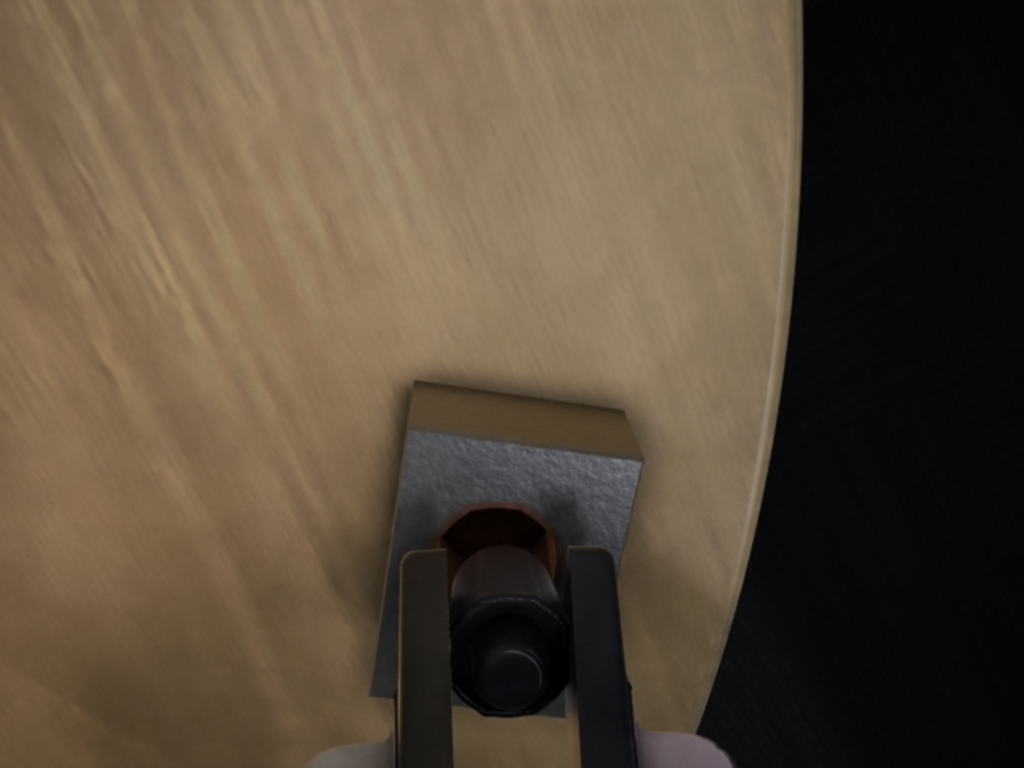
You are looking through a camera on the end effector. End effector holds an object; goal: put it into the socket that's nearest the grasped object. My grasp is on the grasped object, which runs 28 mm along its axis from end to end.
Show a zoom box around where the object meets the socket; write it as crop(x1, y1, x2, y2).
crop(340, 398, 710, 768)
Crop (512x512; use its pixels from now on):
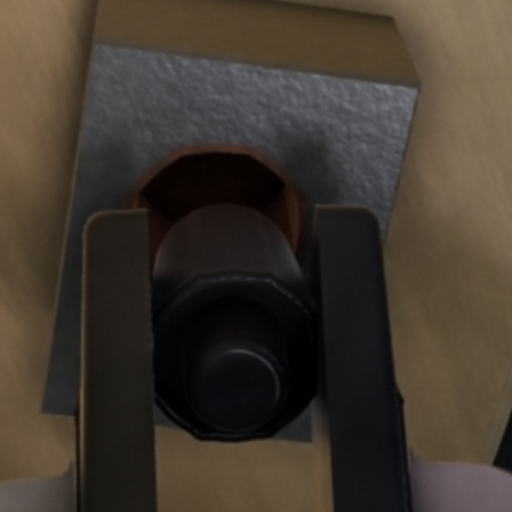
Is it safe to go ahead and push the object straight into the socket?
No. Swing the object's back end 8 degrees to the far side, pivoting on its leading end. Then slide it straight in.
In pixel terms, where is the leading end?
(224, 268)
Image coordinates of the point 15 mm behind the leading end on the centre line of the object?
(230, 326)
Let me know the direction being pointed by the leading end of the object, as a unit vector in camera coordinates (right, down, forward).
[-0.06, -0.19, 0.98]
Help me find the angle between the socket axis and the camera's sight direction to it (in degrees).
30
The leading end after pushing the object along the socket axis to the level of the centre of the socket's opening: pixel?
(221, 231)
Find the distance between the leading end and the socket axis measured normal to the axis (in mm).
1
